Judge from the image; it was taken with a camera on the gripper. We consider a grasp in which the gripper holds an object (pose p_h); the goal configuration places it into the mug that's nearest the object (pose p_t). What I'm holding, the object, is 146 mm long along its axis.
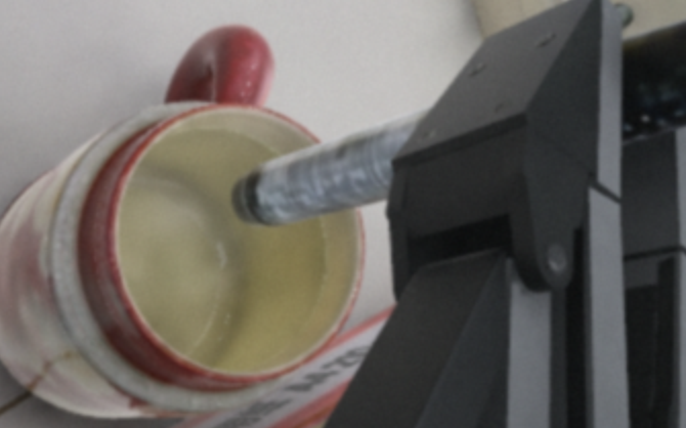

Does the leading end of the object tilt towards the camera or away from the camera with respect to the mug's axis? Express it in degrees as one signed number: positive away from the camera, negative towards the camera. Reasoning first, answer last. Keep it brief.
Leading end at [253, 200]
50 mm back along its center line: [368, 166]
If it were straight, that would be at [360, 154]
The difference has a component of 2.9 px away from the camera
At about 3.29 px/mm, that's 2.9 / 3.29 = 0.9 mm
Its rear end leans asin(0.9 / 50) = 1° that way, so its leading end points towards the camera
So: -1
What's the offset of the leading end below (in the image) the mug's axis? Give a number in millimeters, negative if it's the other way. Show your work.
Leading end at [253, 200], mug at [253, 235]
Gap along the axis ≈ 4.2 mm
Pushed straight in, it lands at [246, 203]
Its miss has a component of 32.8 px up in the image
Scale that way ≈ 3.54 px/mm
Offset = 32.8 / 3.54 = 9.3 mm
So: -9.3
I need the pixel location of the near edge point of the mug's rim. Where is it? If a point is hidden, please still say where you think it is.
[126, 289]
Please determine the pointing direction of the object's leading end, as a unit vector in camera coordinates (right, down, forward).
[-0.74, 0.23, 0.63]
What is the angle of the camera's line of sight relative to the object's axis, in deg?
33 degrees
